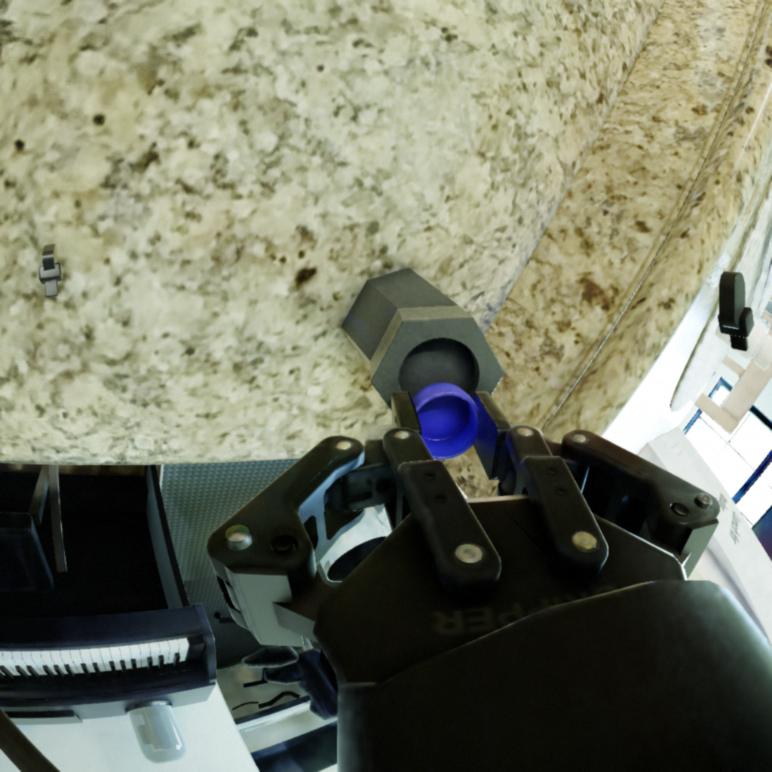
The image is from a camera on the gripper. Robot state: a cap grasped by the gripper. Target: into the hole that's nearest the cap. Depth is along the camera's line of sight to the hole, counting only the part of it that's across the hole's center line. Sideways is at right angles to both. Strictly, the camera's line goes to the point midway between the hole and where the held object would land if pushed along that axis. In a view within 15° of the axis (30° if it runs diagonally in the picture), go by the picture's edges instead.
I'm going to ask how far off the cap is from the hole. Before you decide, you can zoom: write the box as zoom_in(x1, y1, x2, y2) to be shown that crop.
zoom_in(300, 270, 540, 510)
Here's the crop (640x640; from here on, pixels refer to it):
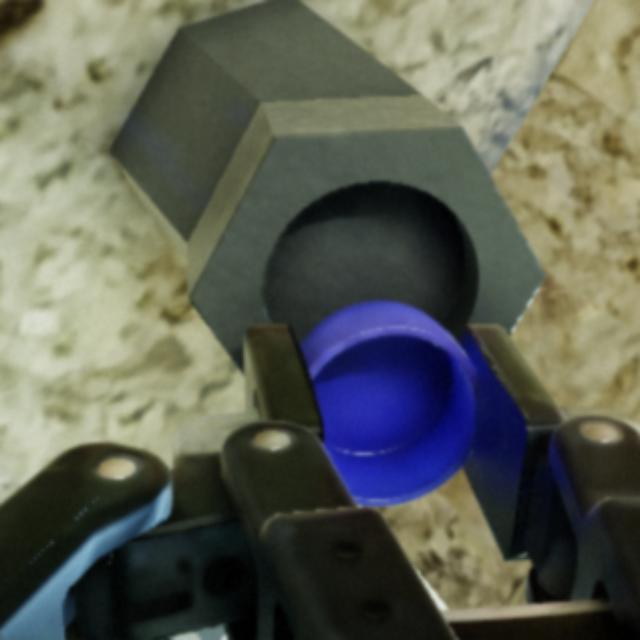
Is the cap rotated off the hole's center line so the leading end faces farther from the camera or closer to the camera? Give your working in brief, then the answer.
If it were straight, the cap would be seen about 27° from end-on
It's seen about 24° from end-on
Its tail end leans 27 - 24 = 3° closer to the camera, so its leading end points farther from the camera
=> farther
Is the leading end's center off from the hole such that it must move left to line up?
no
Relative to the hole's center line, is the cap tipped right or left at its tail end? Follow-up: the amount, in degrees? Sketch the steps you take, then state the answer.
Leading end at [371, 380]
10 mm back along its center line: [382, 404]
If it were straight, that would be at [381, 407]
The difference has a component of 2.0 px right
At about 6.5 px/mm, that's 2.0 / 6.5 = 0.3 mm
Its tail end leans asin(0.3 / 10) = 2° that way, so its leading end points left
=> right, 2°
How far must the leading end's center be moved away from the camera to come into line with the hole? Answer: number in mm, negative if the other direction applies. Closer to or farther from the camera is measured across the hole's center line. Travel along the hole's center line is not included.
-13.0
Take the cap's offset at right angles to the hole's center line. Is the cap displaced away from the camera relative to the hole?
Yes
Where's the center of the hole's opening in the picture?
[372, 288]
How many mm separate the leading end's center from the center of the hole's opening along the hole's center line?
4.3 mm
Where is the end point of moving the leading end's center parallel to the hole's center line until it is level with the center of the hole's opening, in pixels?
[367, 369]
